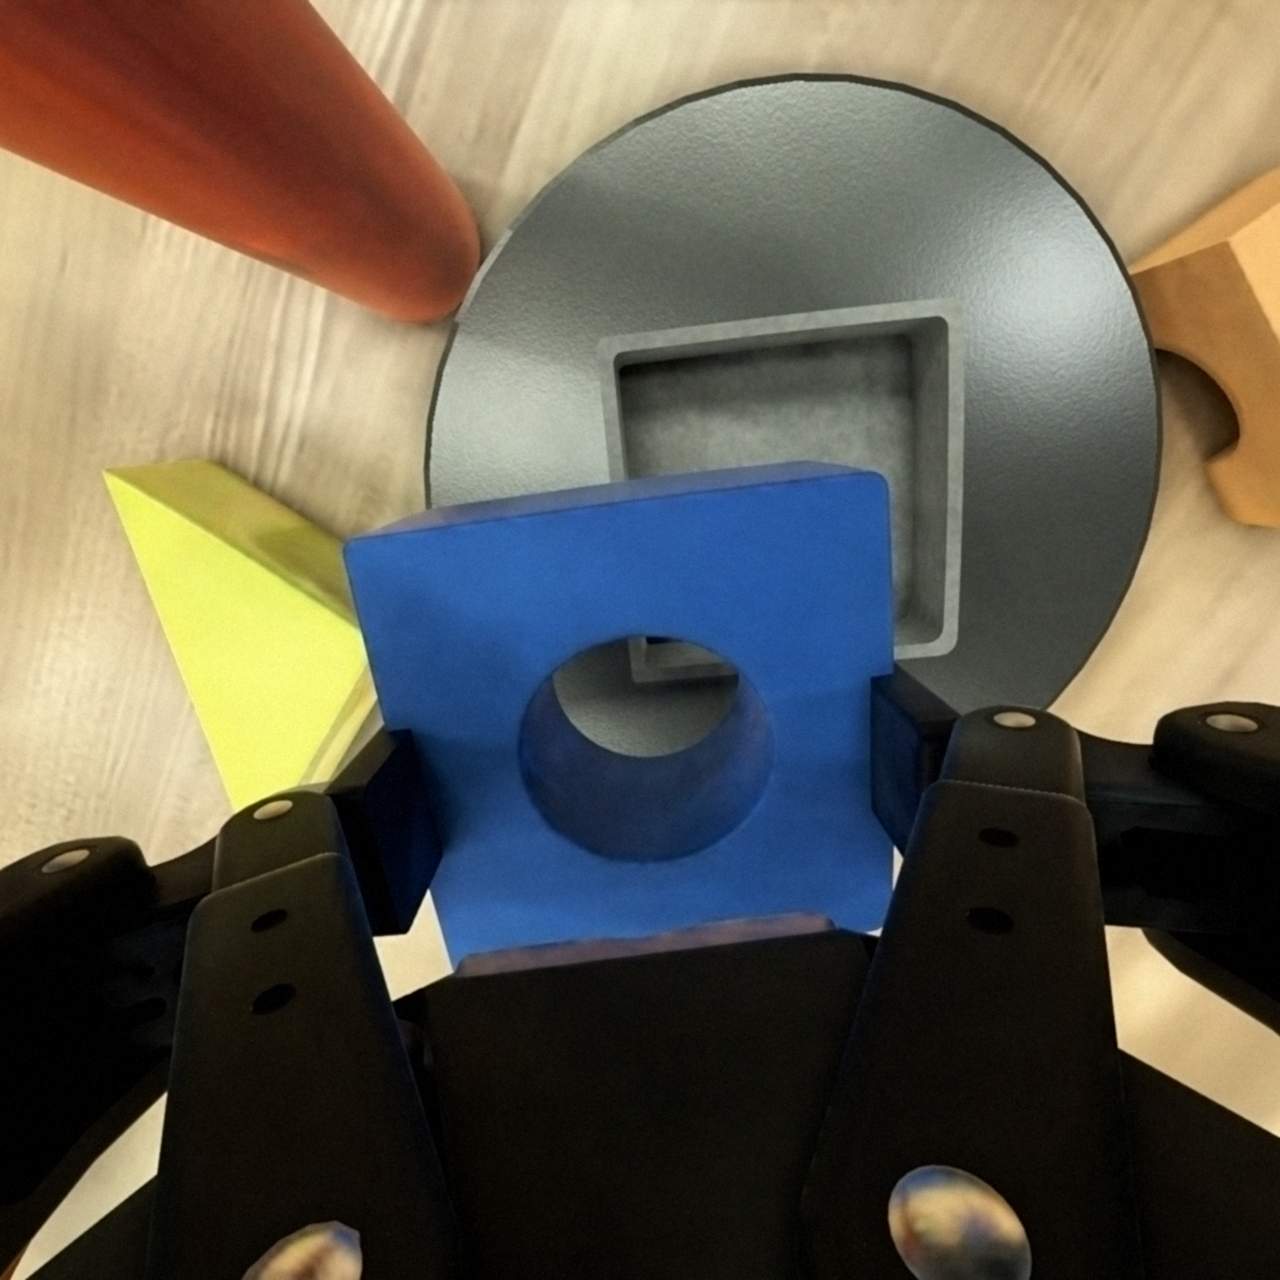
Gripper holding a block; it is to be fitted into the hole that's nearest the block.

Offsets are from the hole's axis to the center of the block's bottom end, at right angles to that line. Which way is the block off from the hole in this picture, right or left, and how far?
Left, 33.7 mm
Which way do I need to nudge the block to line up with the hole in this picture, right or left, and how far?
Right, 33.7 mm
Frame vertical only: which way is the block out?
Toward the bottom
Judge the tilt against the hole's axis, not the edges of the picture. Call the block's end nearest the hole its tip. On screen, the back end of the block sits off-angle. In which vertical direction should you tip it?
Up
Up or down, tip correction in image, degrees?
Down 2°
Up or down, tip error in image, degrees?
Up 2°
